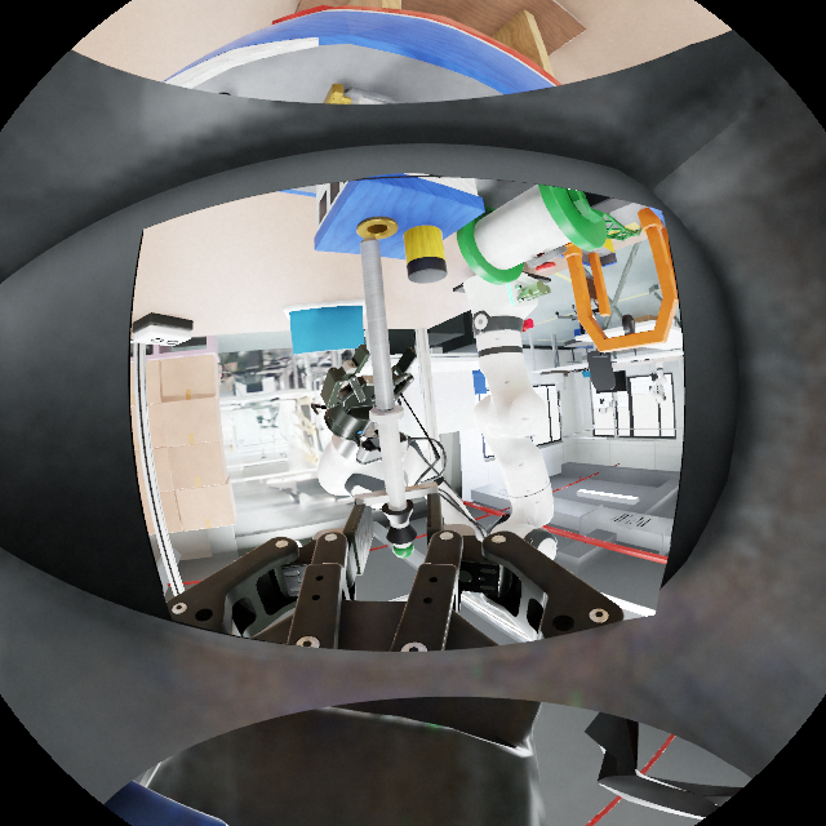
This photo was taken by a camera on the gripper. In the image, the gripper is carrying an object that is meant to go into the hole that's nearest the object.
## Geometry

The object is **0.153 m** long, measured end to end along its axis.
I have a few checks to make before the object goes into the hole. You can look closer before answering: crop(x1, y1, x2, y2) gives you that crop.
crop(330, 190, 460, 320)
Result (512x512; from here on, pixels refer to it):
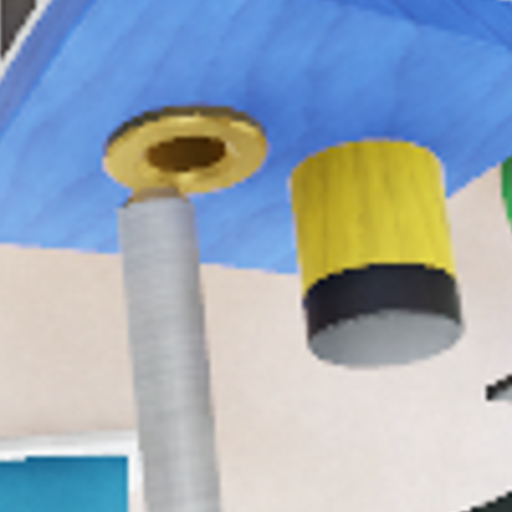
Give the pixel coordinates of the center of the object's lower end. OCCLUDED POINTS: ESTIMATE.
(154, 191)
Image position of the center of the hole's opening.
(186, 160)
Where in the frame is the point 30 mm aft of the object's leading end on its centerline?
(180, 472)
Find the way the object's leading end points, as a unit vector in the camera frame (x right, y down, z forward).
[-0.08, -0.95, -0.30]
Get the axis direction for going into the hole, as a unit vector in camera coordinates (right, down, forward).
[-0.10, -0.99, -0.03]
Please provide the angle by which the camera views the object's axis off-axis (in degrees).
77.6°
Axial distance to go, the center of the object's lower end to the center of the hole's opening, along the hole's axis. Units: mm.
3 mm
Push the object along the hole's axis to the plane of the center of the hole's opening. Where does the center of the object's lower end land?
(152, 163)
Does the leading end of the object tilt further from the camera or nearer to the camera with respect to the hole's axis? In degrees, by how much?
Nearer, 15.8°
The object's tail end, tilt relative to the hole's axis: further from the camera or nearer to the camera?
Further
